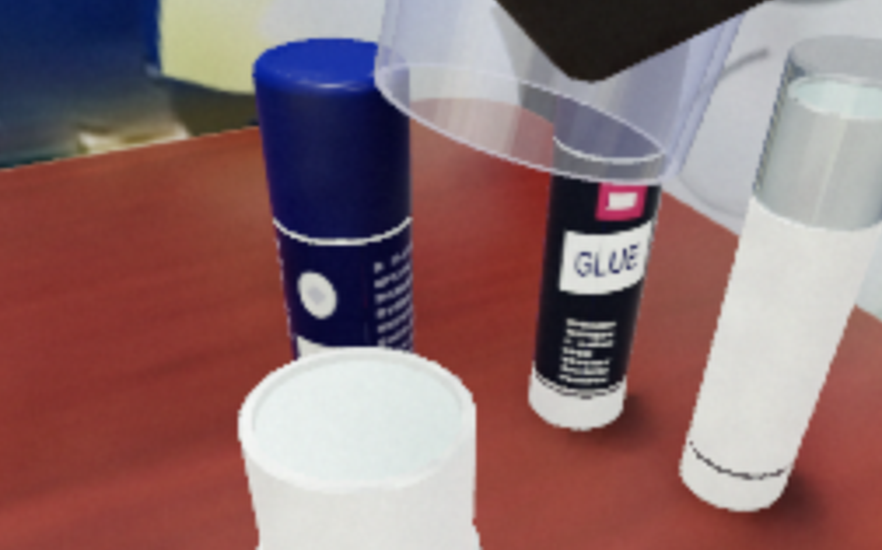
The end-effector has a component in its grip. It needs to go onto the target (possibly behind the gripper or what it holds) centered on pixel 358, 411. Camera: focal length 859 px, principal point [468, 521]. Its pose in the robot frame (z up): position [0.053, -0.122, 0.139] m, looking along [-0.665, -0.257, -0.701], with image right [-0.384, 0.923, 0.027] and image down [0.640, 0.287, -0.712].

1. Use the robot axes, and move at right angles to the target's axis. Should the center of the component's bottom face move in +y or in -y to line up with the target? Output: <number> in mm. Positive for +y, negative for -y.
-11.6
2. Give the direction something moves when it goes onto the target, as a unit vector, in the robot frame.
[0.00, 0.00, -1.00]
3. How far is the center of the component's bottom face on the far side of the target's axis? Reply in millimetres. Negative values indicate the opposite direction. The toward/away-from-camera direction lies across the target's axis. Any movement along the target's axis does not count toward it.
4.5
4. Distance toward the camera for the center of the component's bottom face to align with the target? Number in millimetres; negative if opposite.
4.5
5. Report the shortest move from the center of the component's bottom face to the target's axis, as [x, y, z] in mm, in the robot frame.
[10.1, -11.6, 0.0]
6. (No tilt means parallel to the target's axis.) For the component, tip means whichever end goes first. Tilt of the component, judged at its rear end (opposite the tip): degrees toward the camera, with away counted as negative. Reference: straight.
-5°
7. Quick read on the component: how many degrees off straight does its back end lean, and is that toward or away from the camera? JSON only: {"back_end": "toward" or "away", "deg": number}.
{"back_end": "away", "deg": 5}
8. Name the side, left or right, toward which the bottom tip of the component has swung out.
left
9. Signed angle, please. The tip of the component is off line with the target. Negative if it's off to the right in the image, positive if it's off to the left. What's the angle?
13°
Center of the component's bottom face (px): [530, 119]
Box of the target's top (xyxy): [238, 345, 476, 490]
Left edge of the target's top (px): [238, 410]
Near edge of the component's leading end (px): [548, 172]
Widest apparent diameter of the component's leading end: 321 px
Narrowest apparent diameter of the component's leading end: 82 px
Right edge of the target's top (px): [477, 411]
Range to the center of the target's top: 8.3 cm
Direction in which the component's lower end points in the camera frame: [-0.25, 0.75, 0.62]
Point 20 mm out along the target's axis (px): [342, 206]
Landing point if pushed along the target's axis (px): [510, 384]
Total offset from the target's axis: 15.4 mm
